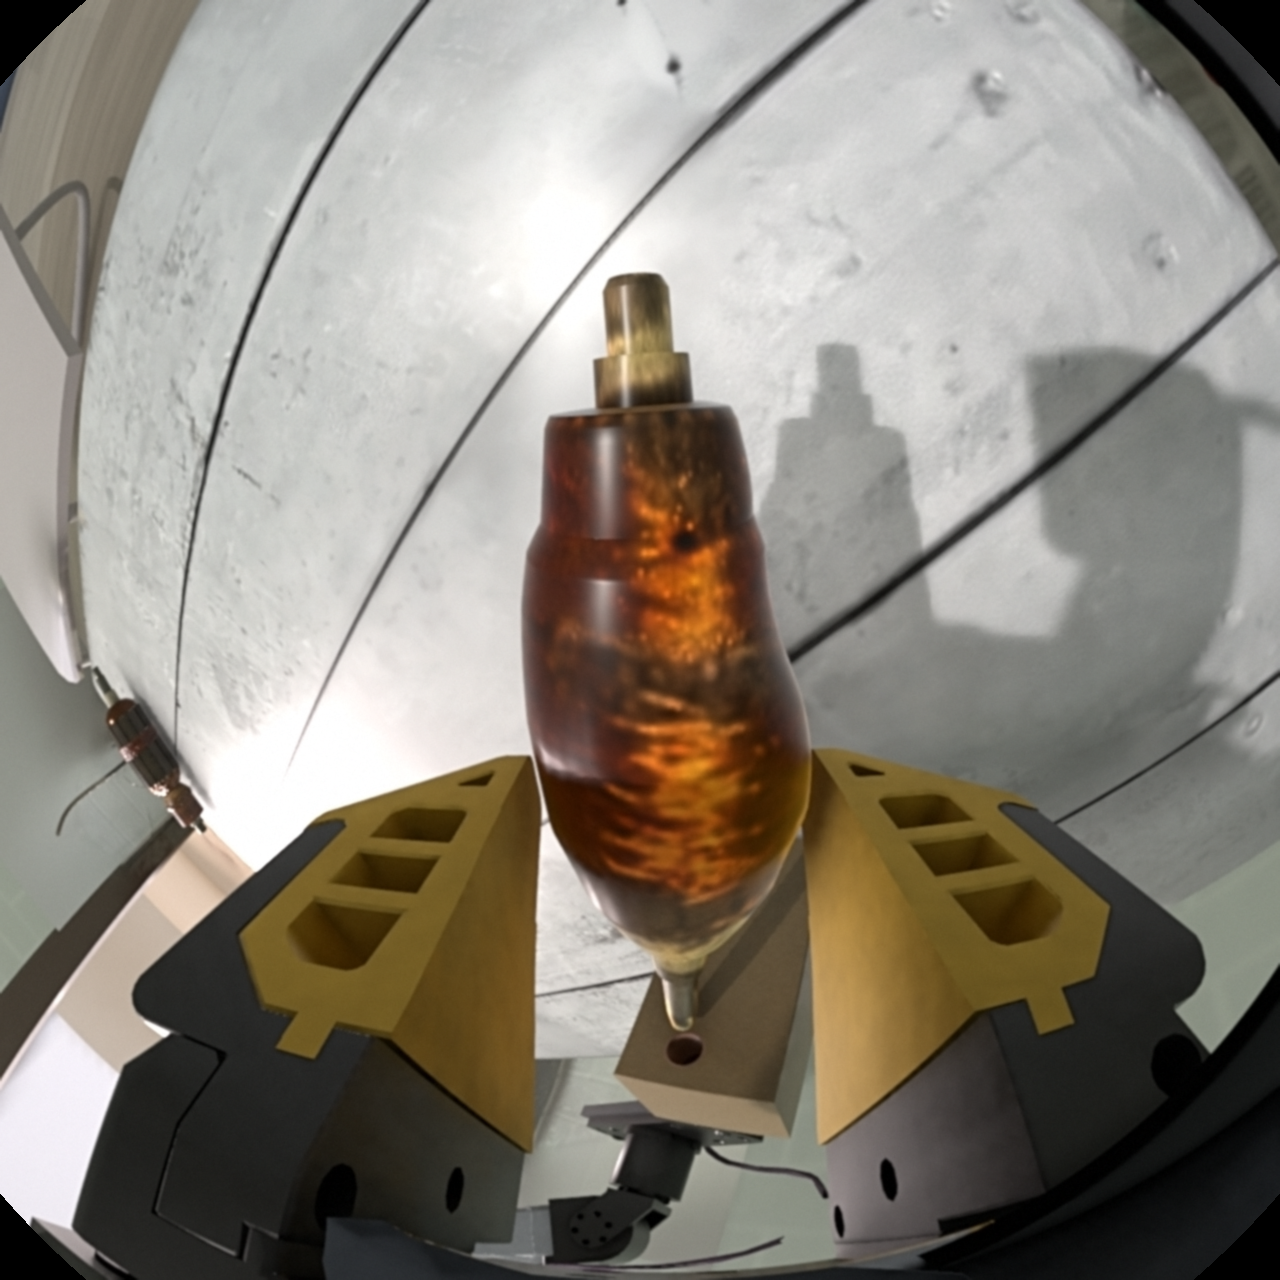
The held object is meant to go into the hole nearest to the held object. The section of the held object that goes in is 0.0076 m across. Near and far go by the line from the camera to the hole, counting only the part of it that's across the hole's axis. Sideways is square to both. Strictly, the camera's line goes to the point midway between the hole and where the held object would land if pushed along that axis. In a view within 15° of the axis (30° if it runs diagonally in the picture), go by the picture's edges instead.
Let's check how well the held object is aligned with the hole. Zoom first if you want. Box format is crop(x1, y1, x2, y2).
crop(590, 950, 730, 1090)
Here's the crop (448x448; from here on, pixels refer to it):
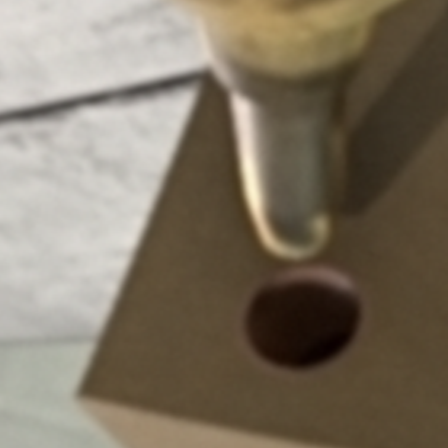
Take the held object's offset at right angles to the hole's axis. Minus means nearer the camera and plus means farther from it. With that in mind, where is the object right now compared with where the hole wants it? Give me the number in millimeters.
+6.5 mm
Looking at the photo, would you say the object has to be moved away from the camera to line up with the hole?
No
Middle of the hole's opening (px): x=302, y=318
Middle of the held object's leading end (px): x=298, y=231
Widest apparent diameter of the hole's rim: 119 px
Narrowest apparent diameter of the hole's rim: 99 px
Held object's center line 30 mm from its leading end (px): x=282, y=37
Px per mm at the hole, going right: 13.0
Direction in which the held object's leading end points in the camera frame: [0.09, 0.90, 0.43]
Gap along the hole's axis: 1.3 mm
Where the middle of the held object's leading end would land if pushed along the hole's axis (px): x=302, y=238
